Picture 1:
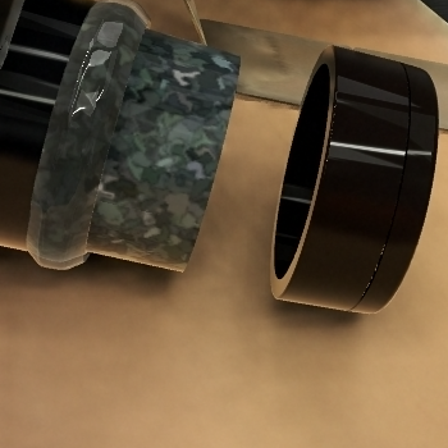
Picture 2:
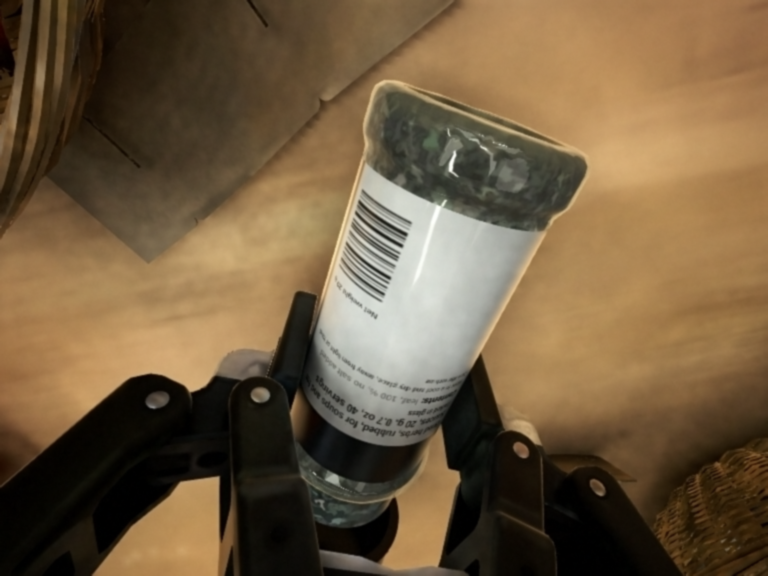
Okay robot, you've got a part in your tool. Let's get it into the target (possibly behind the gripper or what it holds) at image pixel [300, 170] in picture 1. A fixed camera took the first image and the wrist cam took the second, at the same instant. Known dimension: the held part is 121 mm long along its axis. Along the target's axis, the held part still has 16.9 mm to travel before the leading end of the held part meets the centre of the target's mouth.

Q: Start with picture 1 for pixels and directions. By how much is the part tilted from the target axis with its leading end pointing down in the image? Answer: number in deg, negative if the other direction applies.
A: +3

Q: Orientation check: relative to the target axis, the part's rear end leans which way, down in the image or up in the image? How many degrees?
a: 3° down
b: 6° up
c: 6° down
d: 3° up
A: d

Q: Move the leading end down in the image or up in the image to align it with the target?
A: up

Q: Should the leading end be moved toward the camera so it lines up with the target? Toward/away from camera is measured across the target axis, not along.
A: no

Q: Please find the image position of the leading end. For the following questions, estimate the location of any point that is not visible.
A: (210, 162)

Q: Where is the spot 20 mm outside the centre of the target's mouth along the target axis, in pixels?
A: (195, 148)

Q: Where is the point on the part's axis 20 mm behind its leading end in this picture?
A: (100, 134)

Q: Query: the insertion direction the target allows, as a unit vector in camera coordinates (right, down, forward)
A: [0.94, 0.21, 0.26]

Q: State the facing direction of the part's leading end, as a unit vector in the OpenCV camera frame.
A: [0.93, 0.25, 0.28]

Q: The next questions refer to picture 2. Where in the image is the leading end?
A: (339, 468)

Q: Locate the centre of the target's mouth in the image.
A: (335, 501)

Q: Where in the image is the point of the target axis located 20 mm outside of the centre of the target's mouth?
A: (349, 465)

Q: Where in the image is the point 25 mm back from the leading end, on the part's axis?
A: (359, 419)

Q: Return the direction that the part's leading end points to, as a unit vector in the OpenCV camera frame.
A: [-0.31, 0.83, 0.47]

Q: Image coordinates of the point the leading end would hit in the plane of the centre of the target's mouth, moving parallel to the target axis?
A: (327, 498)

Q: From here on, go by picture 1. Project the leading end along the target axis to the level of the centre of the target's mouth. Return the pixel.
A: (299, 181)
